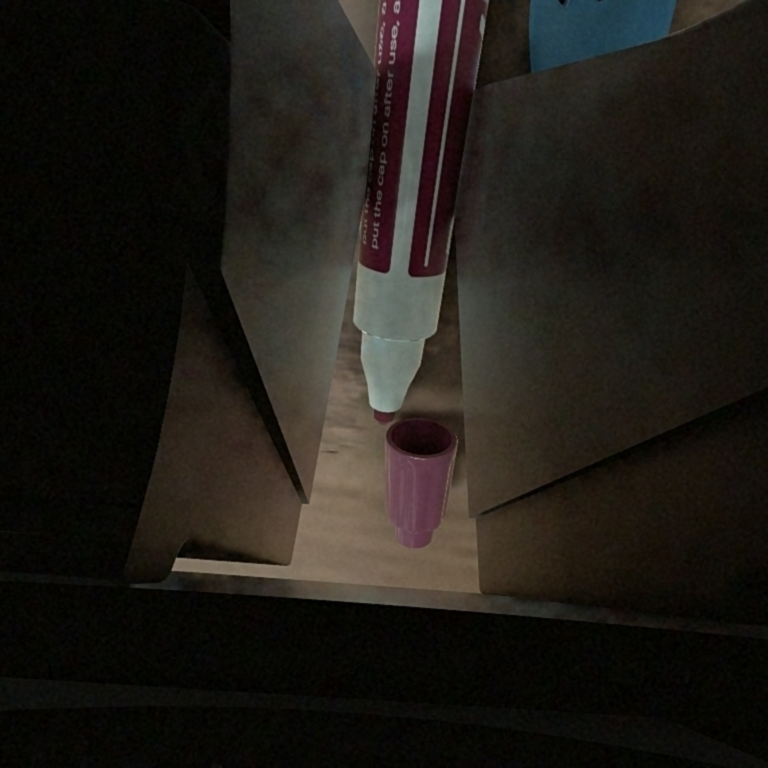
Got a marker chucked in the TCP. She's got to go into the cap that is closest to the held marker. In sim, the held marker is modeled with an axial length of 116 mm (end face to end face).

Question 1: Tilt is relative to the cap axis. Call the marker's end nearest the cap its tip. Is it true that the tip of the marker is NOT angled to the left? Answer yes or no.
no

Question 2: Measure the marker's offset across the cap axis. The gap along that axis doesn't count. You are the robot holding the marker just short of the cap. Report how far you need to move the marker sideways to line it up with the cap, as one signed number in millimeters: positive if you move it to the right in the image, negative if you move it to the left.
+9.0 mm
